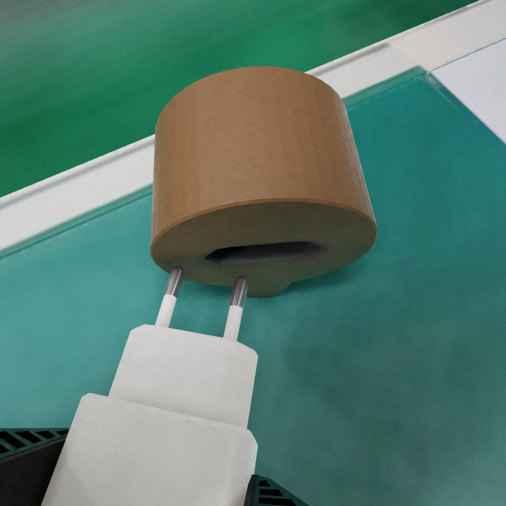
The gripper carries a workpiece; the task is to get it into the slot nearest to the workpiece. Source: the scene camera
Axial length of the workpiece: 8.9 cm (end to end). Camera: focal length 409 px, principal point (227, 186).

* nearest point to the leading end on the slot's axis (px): (264, 270)
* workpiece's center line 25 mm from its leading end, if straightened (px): (213, 367)
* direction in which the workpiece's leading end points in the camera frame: [0.20, -0.79, 0.58]
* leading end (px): (210, 272)
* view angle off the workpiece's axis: 66.8 degrees
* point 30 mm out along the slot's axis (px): (274, 364)

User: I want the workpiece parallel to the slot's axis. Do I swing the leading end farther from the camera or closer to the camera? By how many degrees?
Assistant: 6.4 degrees closer

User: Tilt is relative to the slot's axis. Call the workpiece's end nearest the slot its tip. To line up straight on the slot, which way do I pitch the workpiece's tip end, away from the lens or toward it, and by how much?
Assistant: Toward the lens, 6.4°

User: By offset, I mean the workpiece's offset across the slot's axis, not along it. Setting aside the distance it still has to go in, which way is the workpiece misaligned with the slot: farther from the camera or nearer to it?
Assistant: Nearer

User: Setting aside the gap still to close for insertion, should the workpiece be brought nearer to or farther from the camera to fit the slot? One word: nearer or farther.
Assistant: farther
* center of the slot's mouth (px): (263, 253)
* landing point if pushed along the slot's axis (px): (209, 255)
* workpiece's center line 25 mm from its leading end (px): (187, 363)

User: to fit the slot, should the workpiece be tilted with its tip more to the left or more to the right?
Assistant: left
